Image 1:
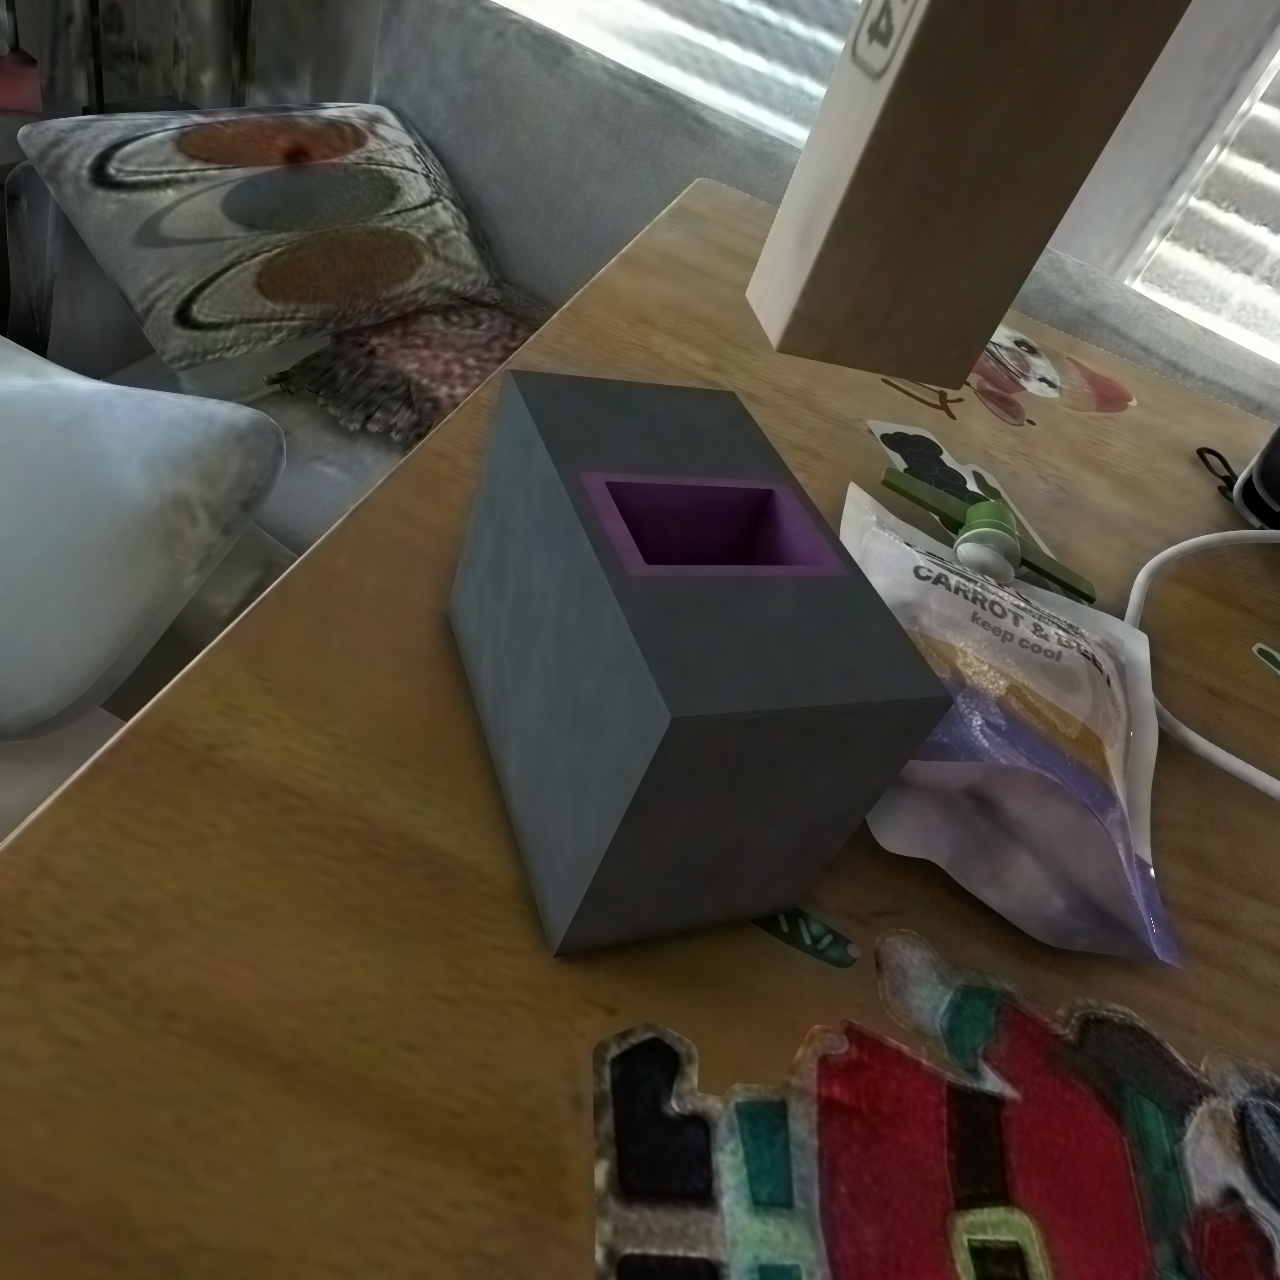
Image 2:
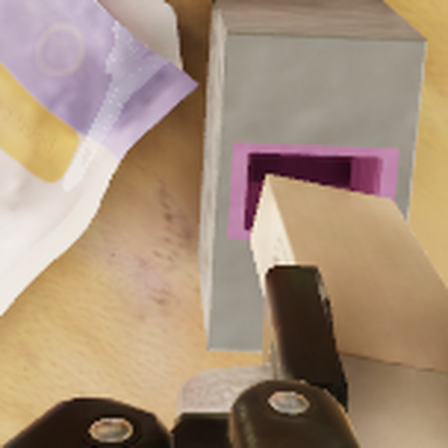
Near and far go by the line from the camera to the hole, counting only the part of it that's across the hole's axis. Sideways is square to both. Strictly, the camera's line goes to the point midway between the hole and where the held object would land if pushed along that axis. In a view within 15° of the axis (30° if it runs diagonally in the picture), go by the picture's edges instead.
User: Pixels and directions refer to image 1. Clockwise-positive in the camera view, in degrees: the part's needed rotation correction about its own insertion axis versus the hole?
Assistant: -10°

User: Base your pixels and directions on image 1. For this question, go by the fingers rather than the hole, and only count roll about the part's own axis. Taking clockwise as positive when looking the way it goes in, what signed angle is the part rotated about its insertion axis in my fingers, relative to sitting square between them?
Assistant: 11°

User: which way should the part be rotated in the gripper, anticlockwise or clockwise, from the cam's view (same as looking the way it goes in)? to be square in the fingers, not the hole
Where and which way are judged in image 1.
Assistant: anticlockwise

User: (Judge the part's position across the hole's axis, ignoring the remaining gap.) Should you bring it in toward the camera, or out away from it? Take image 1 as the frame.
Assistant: Out away from it

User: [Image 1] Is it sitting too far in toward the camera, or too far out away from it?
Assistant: Too far in toward the camera

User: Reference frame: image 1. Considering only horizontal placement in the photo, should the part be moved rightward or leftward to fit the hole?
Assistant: It should be moved leftward.

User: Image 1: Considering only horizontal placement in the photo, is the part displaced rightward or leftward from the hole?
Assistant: It's displaced rightward.
